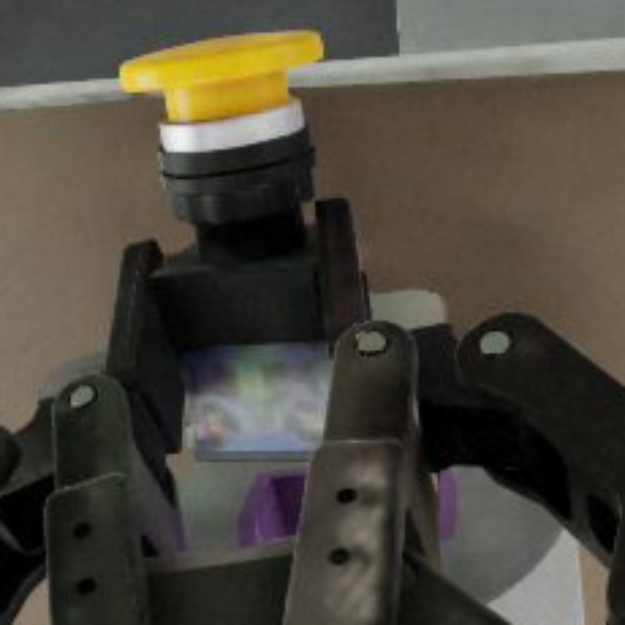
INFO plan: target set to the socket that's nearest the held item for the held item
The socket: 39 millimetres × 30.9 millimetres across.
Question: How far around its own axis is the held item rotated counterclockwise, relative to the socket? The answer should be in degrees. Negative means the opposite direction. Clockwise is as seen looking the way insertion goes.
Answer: -13.3

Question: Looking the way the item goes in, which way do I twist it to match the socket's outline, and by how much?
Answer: Counterclockwise, 13.3°

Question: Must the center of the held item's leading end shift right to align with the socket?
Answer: yes

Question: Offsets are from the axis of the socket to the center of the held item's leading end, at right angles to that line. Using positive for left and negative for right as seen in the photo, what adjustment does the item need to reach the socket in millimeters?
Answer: -8.0 mm

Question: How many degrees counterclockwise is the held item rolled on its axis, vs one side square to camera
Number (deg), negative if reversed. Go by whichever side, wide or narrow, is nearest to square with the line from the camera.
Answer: -21.6

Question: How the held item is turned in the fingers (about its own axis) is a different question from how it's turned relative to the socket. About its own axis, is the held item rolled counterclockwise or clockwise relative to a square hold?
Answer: clockwise

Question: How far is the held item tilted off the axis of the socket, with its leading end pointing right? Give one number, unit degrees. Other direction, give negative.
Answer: -1.0

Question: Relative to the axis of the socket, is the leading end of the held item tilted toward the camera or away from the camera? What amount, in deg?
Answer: toward, 1.5°
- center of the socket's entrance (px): [346, 504]
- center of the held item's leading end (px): [289, 428]
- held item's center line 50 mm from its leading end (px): [243, 189]
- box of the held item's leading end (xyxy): [184, 394, 387, 461]
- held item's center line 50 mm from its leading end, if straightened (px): [238, 191]
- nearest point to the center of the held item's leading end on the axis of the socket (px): [328, 420]
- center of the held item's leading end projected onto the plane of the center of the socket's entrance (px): [309, 512]
